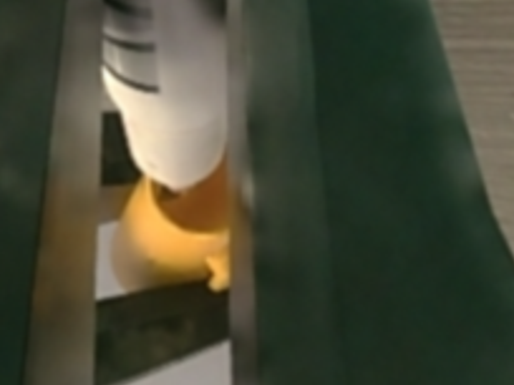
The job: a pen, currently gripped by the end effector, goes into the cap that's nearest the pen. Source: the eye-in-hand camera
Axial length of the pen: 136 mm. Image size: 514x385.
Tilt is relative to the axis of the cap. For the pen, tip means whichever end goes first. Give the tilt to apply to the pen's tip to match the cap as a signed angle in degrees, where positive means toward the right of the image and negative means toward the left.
-7°
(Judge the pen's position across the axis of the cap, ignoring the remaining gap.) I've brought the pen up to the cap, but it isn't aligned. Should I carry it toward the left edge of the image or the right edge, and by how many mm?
The right edge, 2 mm
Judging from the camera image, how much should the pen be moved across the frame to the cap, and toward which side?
2 mm toward the right
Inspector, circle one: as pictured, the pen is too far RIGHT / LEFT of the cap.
Left
